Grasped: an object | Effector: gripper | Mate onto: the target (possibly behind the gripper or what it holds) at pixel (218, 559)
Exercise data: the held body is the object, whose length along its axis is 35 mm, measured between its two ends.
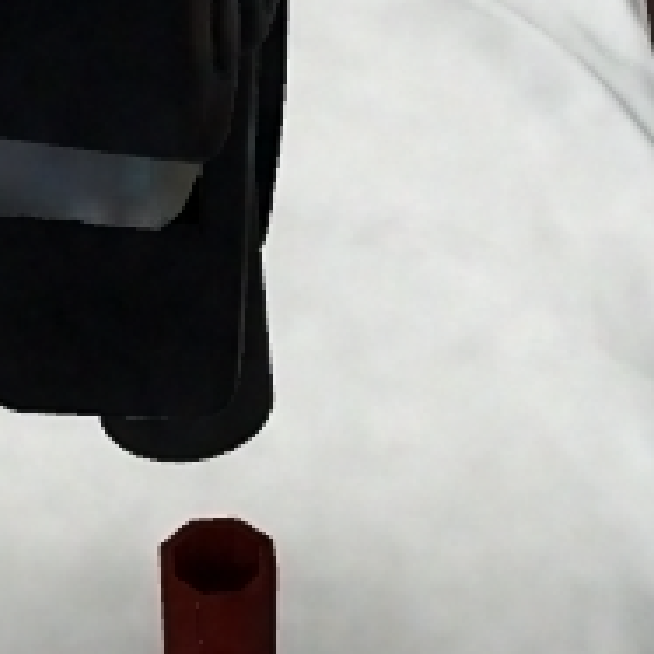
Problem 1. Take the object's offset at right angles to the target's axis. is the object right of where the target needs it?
no
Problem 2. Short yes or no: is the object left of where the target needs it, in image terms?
Yes
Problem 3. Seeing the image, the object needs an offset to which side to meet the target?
The right
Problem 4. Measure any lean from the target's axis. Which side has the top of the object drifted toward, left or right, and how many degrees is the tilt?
Left, 5°
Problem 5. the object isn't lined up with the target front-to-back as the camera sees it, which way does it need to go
forward, toward the camera
